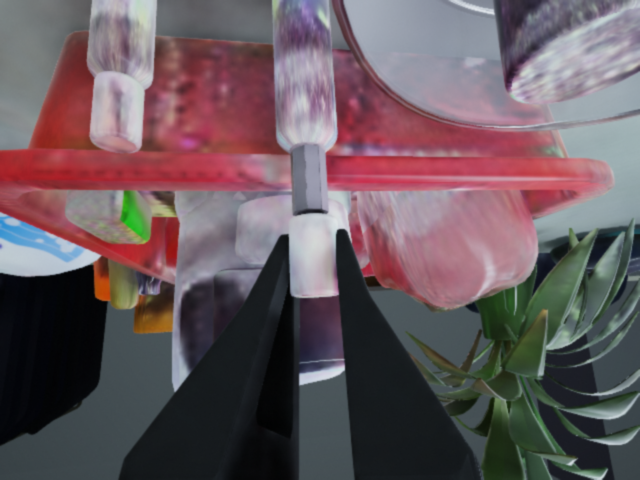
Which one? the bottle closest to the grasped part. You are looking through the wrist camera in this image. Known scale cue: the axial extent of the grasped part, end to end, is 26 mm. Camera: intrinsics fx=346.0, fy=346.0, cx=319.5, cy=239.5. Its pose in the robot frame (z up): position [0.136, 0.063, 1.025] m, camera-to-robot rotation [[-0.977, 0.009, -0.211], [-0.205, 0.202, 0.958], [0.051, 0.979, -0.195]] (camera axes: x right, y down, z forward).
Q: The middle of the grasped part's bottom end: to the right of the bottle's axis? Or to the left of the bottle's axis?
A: Right
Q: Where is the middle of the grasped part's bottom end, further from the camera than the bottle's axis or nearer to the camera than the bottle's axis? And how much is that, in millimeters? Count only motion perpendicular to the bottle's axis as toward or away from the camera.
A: 2 mm nearer
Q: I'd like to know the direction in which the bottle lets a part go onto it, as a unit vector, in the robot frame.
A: [0.00, 0.00, -1.00]
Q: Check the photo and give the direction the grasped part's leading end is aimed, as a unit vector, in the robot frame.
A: [-0.01, 0.03, -1.00]
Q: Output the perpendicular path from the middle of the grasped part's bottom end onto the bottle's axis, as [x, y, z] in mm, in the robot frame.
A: [0.4, 1.7, 0.0]
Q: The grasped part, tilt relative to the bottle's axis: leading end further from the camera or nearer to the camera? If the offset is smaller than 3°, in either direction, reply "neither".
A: neither
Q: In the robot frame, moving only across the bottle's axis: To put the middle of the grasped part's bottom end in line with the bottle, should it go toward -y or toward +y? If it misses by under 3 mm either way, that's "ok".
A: ok
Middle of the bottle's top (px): x=310, y=213
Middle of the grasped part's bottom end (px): x=313, y=219
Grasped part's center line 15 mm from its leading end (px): x=314, y=262
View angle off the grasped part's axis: 74°
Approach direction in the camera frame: [-0.05, -0.98, 0.20]
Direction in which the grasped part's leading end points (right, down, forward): [-0.04, -0.97, 0.22]
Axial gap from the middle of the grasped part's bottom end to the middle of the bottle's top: 3 mm
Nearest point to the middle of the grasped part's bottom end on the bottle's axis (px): x=311, y=220
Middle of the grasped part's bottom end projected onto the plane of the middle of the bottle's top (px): x=312, y=212
